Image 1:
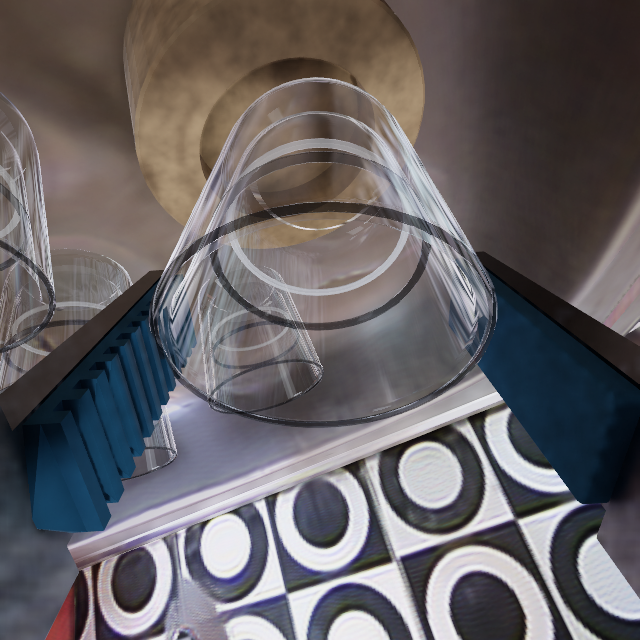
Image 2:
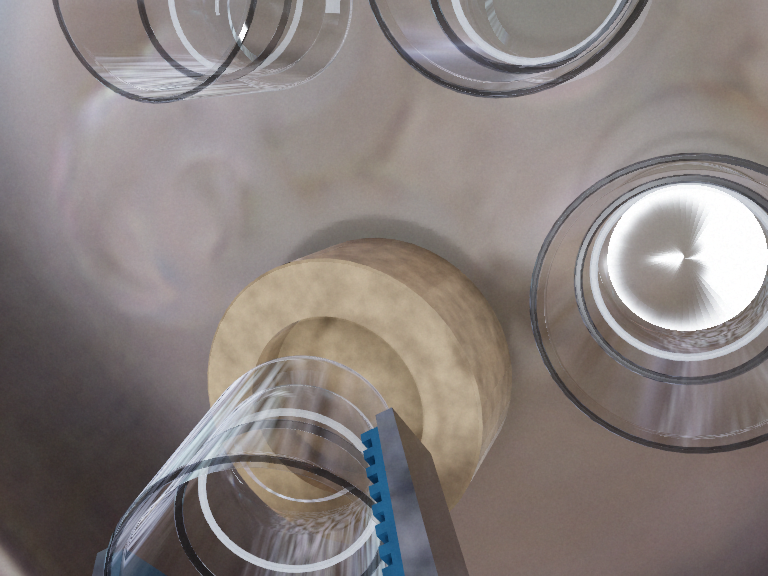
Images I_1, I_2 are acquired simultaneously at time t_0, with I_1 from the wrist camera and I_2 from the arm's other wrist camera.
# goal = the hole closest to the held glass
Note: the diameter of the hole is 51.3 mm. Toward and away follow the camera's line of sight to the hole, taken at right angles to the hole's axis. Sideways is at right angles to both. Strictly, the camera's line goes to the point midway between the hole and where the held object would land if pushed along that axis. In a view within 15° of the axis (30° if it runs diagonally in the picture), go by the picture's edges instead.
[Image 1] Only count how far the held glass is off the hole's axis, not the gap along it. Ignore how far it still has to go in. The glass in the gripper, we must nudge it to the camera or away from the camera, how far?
Away from the camera, 1 mm.
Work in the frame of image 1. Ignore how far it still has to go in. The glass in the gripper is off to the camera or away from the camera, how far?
To the camera, 1 mm.
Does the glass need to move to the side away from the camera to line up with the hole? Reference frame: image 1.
Yes
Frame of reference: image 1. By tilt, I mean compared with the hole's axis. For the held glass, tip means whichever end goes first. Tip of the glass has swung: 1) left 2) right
2
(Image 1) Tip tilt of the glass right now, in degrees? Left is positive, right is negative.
-11°
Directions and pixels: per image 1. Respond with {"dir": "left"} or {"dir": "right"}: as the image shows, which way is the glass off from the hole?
{"dir": "right"}
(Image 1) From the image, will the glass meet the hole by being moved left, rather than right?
Yes
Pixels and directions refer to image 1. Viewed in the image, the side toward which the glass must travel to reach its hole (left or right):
Left
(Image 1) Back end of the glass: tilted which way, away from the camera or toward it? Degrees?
Toward the camera, 17°
